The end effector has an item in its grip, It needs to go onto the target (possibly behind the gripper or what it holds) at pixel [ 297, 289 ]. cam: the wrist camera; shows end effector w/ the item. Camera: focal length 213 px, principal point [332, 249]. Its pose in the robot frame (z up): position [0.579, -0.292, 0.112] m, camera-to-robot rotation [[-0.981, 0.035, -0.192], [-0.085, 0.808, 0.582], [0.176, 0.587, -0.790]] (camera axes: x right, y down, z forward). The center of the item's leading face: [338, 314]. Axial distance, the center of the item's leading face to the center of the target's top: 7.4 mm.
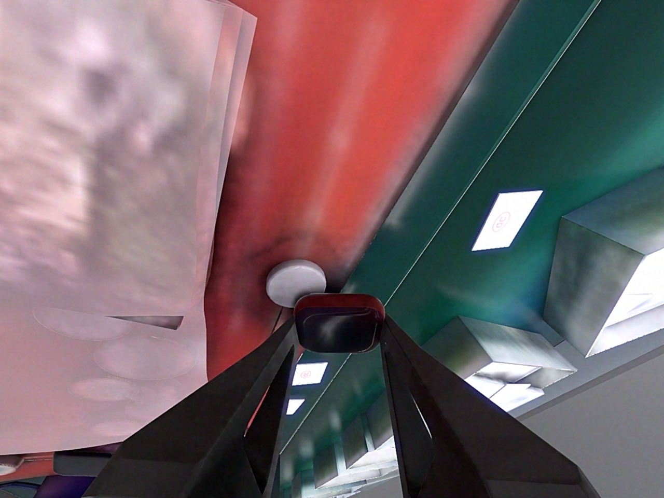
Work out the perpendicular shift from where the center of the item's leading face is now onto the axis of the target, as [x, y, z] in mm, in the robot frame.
[21.5, -13.9, 0.0]
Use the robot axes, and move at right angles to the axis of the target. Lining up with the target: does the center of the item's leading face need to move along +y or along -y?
-y
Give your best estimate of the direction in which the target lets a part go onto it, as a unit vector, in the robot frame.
[0.00, 0.00, -1.00]
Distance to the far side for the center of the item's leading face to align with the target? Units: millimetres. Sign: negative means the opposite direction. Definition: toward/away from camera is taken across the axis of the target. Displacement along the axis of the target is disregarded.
-17.1
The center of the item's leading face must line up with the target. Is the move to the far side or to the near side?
near side
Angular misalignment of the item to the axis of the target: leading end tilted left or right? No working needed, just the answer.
right
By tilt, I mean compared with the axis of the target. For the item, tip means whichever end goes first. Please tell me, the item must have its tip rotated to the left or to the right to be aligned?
To the left.
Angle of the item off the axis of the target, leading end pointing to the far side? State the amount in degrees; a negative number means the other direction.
2
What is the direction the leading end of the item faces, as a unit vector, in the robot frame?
[-0.20, 0.00, -0.98]
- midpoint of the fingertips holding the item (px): [339, 322]
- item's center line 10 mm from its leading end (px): [339, 331]
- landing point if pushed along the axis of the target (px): [336, 303]
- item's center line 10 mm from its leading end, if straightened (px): [343, 331]
